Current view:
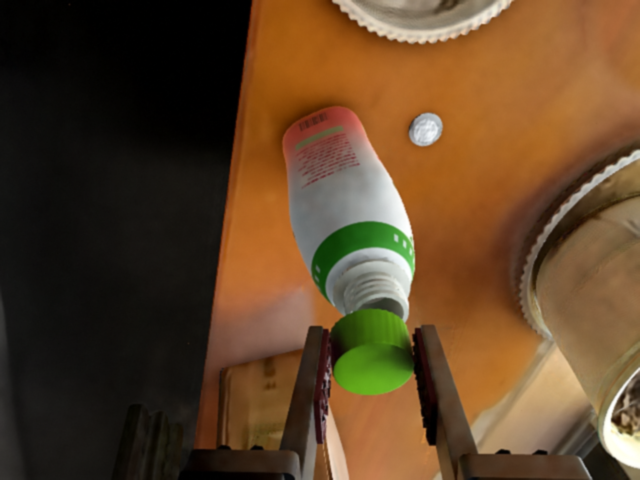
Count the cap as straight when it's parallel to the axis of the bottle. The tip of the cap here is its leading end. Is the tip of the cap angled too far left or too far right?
Too far right
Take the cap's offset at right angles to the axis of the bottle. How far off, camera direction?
1.1 mm too far from the camera.
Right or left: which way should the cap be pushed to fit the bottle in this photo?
It should be pushed to the right.
